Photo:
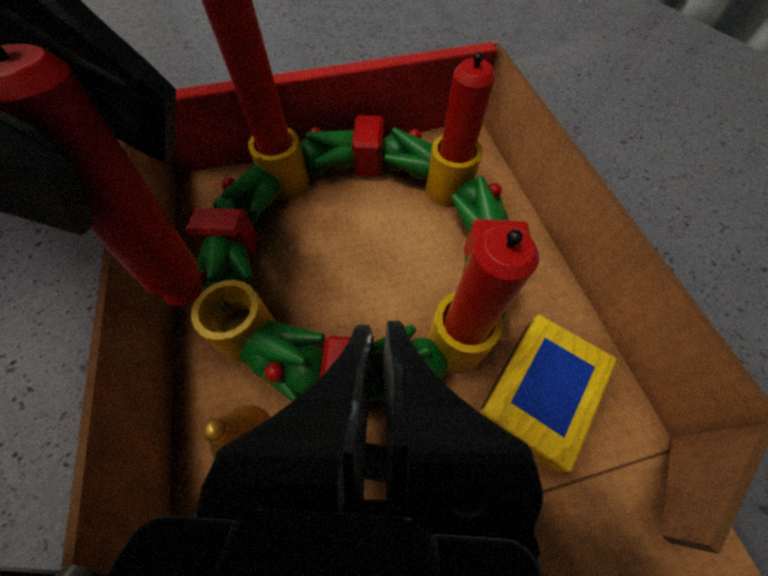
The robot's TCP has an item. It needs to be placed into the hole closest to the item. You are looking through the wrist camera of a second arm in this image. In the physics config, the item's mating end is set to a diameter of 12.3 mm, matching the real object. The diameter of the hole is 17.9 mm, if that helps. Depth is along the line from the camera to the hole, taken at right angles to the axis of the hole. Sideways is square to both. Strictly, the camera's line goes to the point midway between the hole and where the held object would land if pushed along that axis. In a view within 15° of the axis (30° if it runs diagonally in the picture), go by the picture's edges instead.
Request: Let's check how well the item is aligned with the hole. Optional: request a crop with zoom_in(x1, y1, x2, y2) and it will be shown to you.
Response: zoom_in(60, 170, 310, 420)
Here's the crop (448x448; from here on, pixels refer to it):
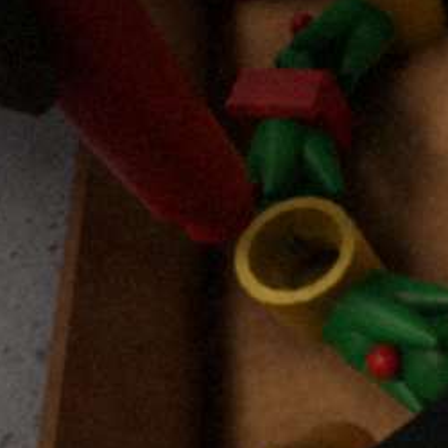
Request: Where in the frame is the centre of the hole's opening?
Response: (295, 247)
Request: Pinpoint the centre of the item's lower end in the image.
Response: (224, 218)
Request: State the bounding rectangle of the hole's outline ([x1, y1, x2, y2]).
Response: [248, 207, 342, 290]
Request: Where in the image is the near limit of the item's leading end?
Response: (242, 237)
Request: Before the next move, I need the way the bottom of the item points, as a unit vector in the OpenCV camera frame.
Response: [-0.03, 0.56, 0.83]
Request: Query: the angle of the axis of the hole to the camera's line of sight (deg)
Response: 34
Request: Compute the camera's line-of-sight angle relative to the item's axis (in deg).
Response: 42
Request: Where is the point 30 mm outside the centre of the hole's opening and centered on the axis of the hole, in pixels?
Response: (221, 168)
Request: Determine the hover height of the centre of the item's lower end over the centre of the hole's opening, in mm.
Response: 13
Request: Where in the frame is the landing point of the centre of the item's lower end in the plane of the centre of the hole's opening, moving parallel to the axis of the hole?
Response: (254, 247)
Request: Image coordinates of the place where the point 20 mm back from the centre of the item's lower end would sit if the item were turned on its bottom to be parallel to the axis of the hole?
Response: (160, 159)
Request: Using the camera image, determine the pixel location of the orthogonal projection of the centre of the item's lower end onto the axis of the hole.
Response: (268, 218)
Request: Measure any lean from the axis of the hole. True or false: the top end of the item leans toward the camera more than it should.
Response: False
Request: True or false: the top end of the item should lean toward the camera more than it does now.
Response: True
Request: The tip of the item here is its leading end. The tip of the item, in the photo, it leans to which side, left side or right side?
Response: left
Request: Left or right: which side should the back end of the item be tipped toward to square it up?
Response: Left
